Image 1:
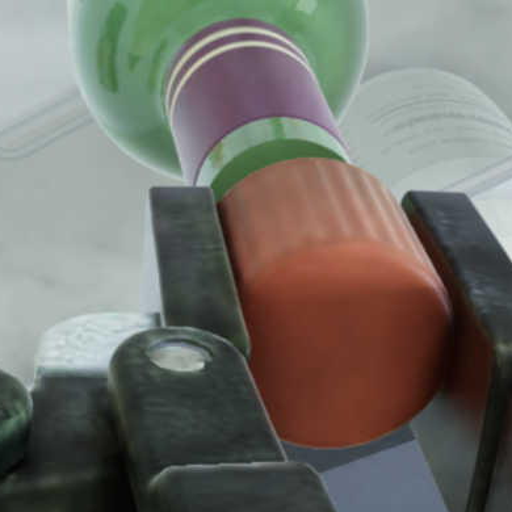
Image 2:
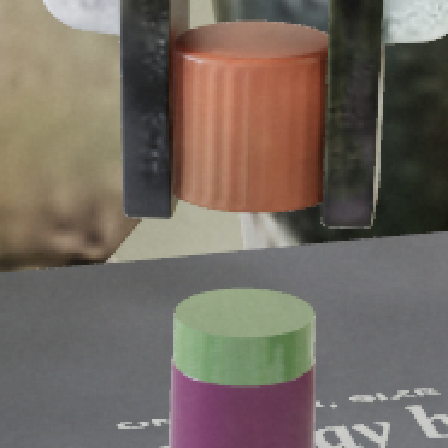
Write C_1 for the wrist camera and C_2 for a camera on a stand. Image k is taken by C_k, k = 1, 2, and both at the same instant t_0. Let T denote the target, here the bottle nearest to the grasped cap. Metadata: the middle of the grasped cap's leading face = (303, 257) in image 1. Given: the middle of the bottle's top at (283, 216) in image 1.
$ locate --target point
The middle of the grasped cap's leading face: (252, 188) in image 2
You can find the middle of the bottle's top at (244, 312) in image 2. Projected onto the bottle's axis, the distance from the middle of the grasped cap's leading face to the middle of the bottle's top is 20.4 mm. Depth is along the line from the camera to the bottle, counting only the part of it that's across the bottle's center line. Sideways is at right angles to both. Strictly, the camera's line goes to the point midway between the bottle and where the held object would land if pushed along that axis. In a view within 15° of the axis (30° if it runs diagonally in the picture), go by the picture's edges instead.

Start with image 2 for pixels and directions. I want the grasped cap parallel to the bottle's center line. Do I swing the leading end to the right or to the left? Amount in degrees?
Left, 0.1 degrees

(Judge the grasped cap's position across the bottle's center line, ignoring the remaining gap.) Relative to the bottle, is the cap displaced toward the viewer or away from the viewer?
Toward the viewer

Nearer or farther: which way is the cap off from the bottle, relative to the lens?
Nearer

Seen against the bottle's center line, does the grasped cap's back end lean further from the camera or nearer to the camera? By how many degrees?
Further, 0.4 degrees
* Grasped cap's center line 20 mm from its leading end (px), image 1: (334, 344)
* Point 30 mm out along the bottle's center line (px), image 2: (248, 115)
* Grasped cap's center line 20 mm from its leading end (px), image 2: (255, 52)
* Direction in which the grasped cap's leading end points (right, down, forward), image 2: [-0.02, 0.94, 0.34]
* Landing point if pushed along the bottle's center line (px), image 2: (250, 322)
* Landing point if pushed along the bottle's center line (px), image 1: (277, 186)

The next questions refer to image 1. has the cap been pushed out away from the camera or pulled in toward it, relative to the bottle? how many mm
pulled in toward the camera, 4.2 mm

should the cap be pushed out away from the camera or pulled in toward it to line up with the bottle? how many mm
pushed out away from the camera, 4.2 mm
